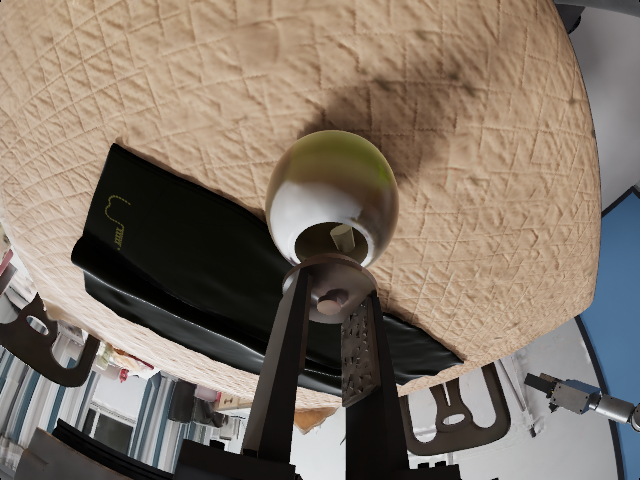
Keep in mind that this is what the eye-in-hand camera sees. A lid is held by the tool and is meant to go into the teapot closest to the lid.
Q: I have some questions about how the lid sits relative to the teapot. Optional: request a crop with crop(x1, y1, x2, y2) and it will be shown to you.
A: crop(260, 170, 400, 310)
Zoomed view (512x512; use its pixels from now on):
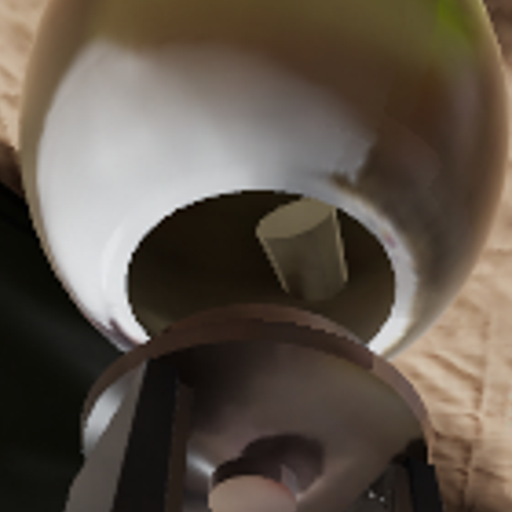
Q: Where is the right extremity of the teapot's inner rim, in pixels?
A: (396, 297)
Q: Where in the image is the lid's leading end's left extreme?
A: (129, 394)
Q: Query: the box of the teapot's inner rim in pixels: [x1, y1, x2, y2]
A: [126, 189, 395, 380]
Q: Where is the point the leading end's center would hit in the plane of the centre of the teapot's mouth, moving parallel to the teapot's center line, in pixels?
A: (261, 307)
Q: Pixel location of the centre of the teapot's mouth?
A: (260, 294)
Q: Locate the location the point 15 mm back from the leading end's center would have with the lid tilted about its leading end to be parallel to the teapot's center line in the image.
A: (256, 494)
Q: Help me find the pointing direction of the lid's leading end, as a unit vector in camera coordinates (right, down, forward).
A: [0.07, -0.62, 0.78]
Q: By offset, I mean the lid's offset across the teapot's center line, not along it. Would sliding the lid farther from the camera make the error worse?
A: Yes
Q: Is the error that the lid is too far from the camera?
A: Yes
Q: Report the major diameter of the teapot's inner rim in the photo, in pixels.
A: 270 px
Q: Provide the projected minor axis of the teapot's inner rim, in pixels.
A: 190 px
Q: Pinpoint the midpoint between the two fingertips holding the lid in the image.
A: (249, 484)
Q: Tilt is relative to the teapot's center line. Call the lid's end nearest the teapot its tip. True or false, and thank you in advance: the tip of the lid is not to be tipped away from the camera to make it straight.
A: True
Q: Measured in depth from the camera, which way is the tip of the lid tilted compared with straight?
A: Away from the camera
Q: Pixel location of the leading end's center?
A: (258, 401)
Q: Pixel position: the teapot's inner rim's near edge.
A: (263, 189)
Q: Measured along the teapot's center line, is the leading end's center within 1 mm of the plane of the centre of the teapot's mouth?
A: No
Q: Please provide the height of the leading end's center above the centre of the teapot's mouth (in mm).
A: 17.6 mm
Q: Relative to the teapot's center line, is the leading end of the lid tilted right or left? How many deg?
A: Right, 1°
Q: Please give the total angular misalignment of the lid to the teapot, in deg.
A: 5°
